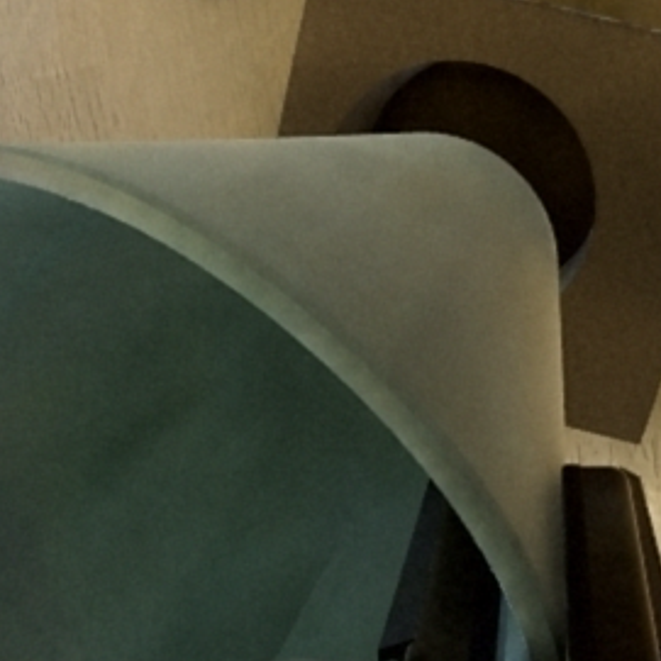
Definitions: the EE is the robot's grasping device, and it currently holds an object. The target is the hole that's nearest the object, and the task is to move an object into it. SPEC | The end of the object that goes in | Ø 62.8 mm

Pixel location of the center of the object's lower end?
(430, 258)
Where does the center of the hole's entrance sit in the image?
(454, 200)
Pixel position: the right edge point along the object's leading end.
(558, 264)
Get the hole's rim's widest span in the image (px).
279
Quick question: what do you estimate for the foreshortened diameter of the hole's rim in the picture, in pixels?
265
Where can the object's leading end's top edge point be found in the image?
(428, 131)
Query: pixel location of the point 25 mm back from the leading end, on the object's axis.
(395, 294)
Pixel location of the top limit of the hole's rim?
(453, 60)
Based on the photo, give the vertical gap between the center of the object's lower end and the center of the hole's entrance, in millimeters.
25.1
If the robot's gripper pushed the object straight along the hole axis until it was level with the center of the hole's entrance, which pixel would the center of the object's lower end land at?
(455, 230)
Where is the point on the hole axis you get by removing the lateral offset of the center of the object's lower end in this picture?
(428, 224)
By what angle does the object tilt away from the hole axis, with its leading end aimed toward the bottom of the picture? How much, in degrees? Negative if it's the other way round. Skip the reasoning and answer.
-1
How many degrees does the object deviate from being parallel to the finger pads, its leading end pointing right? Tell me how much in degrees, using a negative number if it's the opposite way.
8
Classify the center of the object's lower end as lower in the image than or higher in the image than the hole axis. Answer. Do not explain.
Lower
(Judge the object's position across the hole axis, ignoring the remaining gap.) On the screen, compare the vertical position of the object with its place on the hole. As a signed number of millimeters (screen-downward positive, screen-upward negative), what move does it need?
-7.3 mm
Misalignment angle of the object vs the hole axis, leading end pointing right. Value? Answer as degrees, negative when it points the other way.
0
